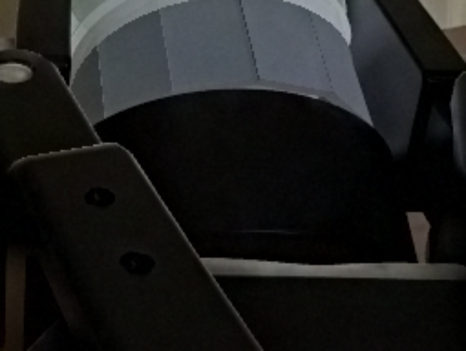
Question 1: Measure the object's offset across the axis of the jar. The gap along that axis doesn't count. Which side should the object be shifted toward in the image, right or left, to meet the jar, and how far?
Right, 1.7 mm
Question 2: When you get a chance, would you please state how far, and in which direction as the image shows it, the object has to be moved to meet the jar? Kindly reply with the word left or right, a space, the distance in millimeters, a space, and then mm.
right 1.7 mm
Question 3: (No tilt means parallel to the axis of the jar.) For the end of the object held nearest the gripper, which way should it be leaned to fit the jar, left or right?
right
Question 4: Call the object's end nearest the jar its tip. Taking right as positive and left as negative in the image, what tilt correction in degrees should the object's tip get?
-3.7°
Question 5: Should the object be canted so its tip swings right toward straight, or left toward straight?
Left
